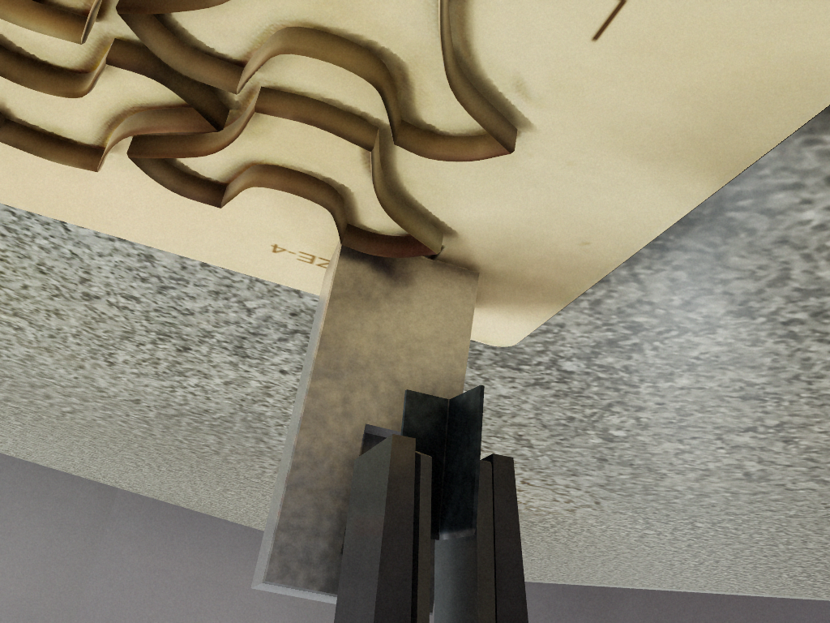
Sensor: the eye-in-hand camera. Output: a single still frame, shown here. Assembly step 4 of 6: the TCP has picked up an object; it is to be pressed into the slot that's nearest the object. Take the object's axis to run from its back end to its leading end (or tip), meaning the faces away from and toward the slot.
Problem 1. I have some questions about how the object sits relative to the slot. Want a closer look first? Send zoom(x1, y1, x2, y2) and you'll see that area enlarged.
zoom(210, 353, 480, 623)
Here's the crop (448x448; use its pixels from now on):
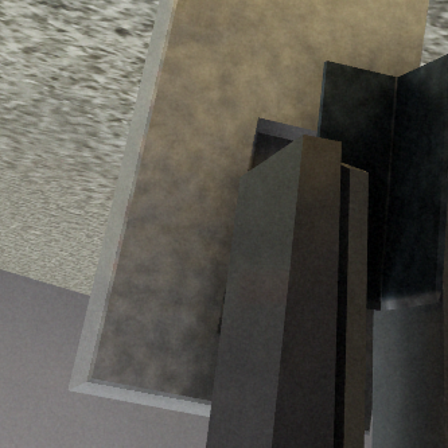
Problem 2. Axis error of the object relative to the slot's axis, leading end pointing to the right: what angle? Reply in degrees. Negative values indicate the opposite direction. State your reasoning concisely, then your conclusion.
Leading end at [352, 184]
10 mm back along its center line: [398, 168]
If it were straight, that would be at [382, 164]
The difference has a component of 15.9 px to the right
At about 9.64 px/mm, that's 15.9 / 9.64 = 1.6 mm
Its back end leans asin(1.6 / 10) = 9° that way, so its leading end points to the left
Answer: -9
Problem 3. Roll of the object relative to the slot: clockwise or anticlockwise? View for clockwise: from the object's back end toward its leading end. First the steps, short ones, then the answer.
Across its leading end, its midline runs from [342, 305] to [362, 71]
Matched to the slot, that would run from [334, 303] to [369, 73]
So it's rolled about 4° anticlockwise
Answer: Anticlockwise
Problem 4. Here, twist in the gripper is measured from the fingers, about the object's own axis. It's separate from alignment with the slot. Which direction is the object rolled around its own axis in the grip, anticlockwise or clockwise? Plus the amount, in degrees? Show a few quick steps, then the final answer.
Across its leading end, its midline runs from [342, 305] to [362, 71]
Square in the fingers, that would run from [343, 305] to [361, 71]
So it's rolled about 1° clockwise
Answer: 1° clockwise
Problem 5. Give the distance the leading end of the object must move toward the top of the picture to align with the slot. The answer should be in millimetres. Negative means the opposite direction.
0.4
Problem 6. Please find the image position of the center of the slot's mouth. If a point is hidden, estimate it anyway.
[285, 232]
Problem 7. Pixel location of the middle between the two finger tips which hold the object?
[370, 184]
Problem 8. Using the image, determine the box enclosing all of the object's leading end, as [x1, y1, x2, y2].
[300, 62, 400, 311]
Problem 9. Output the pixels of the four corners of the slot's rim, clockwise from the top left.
[258, 117], [348, 138], [314, 353], [216, 333]
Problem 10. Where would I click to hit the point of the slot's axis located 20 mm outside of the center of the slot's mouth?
[328, 205]
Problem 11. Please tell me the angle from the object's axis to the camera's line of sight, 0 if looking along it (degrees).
28
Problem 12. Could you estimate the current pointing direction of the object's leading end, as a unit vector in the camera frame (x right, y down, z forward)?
[-0.44, 0.32, 0.84]
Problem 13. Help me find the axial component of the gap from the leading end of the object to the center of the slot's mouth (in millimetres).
34.9
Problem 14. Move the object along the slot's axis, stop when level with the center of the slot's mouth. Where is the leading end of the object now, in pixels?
[273, 234]
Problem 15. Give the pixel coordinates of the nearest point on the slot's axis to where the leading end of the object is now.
[367, 180]
